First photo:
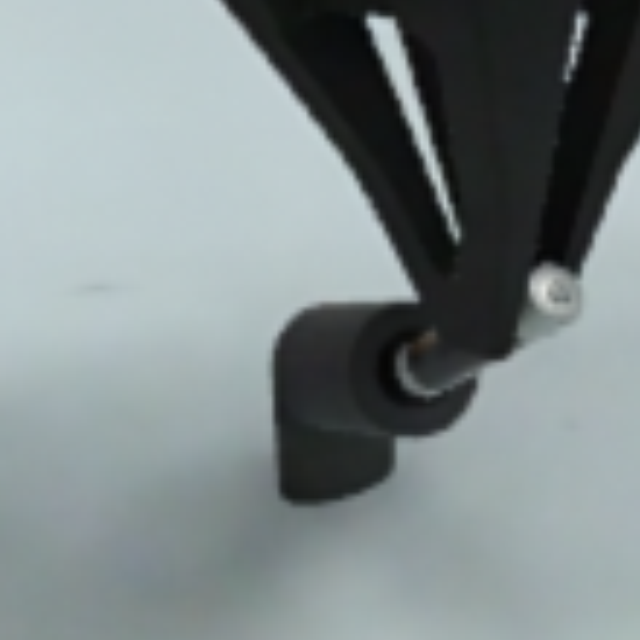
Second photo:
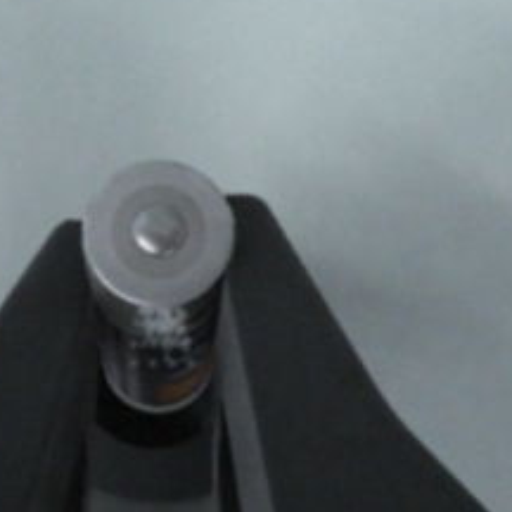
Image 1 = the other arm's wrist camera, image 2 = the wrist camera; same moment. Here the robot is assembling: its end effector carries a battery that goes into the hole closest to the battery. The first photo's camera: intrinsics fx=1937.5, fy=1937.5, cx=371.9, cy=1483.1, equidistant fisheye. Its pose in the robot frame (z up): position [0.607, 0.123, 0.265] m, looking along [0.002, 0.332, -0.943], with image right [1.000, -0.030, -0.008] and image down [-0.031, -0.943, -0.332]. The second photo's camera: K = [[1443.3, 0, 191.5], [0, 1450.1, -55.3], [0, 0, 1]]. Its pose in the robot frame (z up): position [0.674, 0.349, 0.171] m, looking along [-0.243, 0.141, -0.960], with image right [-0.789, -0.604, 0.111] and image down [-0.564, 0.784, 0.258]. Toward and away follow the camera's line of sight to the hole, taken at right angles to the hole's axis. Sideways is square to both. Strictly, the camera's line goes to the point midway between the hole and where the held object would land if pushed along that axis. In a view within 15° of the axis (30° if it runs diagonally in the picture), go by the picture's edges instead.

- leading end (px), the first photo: [420, 370]
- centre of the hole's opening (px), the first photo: [415, 369]
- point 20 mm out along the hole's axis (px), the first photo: [466, 371]
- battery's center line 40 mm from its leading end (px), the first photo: [546, 299]
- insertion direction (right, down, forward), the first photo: [-0.39, -0.51, 0.76]
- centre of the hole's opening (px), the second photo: [149, 371]
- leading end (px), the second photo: [158, 356]
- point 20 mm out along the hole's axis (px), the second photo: [195, 265]
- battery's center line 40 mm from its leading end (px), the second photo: [158, 244]
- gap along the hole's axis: 0.003 m
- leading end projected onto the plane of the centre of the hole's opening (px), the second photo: [152, 370]
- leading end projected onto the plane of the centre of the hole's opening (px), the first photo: [414, 370]
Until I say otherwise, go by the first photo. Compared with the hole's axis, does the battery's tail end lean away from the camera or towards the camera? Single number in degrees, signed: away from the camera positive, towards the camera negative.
+5
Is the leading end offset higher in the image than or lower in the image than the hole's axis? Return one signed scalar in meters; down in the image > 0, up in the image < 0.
0.000
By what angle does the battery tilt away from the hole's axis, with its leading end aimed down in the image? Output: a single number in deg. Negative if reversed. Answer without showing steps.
+19
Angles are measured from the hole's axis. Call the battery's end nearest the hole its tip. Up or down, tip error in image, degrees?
Down 19°
